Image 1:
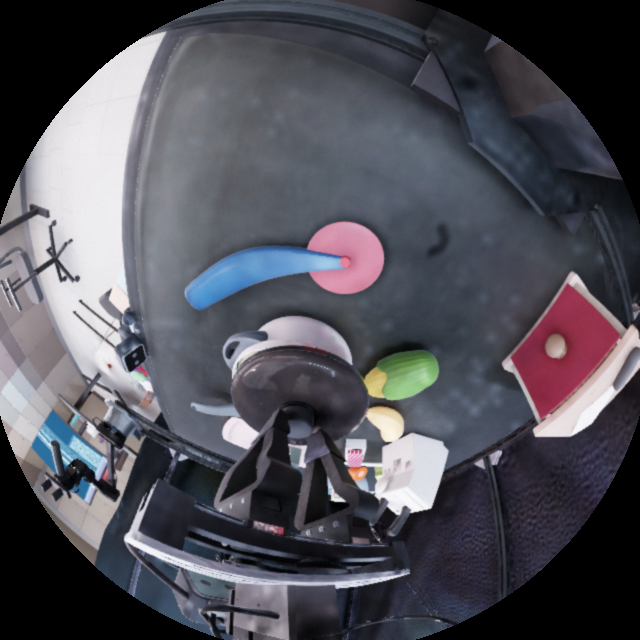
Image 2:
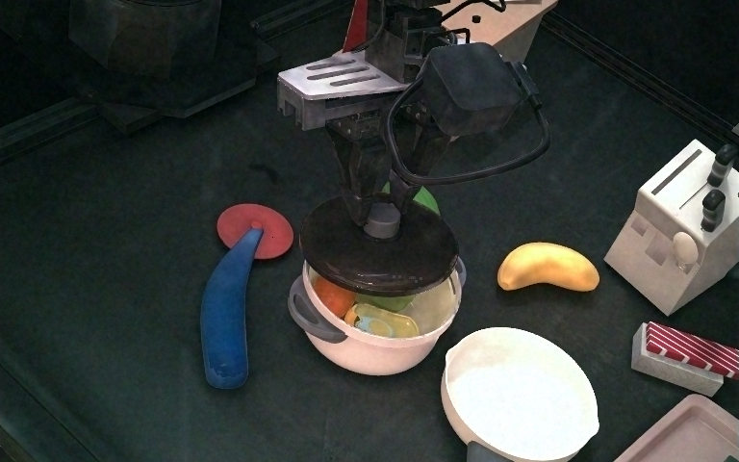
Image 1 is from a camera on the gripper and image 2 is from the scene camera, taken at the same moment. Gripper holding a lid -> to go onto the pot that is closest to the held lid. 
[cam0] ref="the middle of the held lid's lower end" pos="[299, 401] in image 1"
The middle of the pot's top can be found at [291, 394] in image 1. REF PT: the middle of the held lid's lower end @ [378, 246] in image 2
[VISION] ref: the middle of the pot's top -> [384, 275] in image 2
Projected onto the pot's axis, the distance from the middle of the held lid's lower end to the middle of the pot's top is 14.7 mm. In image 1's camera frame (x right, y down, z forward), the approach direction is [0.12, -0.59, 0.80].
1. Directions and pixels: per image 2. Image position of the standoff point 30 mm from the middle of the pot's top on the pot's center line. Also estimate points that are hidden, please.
[395, 247]
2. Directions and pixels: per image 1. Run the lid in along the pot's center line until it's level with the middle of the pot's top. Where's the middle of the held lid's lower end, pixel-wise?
[302, 387]
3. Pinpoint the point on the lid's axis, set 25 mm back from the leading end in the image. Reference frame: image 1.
[296, 425]
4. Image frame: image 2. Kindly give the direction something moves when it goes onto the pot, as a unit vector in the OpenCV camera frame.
[-0.24, 0.69, 0.69]
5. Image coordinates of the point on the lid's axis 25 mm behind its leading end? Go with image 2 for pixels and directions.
[382, 218]
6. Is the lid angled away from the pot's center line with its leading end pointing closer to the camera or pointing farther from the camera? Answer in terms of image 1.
farther
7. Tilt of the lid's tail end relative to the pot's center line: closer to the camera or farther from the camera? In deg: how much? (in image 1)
closer, 10.5°
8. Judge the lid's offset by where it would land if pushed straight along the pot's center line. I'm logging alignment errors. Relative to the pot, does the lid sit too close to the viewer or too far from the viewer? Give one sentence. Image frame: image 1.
It sits too close to the viewer.
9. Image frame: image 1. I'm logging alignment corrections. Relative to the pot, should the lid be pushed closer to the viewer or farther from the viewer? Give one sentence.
It should be pushed farther from the viewer.
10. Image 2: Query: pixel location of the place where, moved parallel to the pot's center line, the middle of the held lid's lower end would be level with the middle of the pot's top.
[373, 259]
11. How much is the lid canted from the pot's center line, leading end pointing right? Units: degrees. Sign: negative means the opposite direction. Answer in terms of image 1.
-3.0
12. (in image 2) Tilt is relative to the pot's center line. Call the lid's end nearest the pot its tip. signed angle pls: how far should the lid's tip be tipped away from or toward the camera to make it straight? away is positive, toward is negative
+5.6°
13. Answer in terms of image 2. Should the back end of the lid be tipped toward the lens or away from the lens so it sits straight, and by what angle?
Toward the lens, 5.6°
